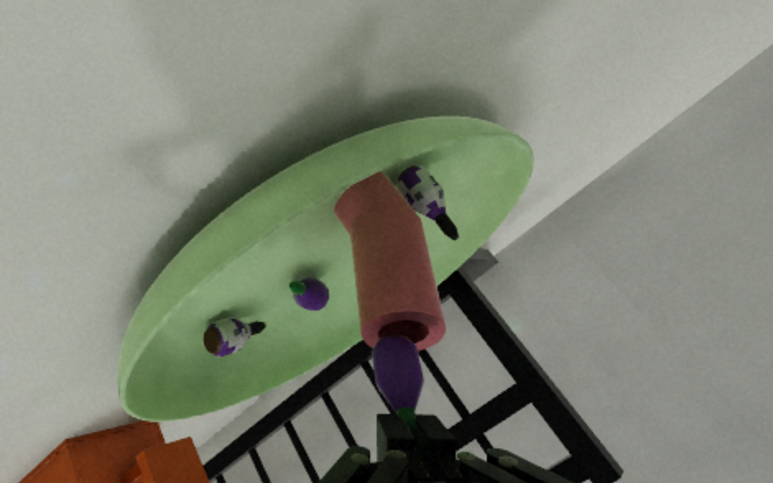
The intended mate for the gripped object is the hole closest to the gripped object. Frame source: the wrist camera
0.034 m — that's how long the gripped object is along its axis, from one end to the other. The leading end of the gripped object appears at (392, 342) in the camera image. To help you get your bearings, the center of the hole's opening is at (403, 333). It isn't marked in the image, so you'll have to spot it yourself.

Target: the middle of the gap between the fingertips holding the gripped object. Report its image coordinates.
(403, 442)

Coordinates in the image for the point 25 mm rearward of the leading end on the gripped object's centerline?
(406, 417)

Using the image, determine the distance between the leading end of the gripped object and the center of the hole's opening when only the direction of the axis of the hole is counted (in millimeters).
3 mm

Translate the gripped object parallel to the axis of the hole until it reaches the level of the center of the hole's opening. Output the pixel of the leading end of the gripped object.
(391, 333)
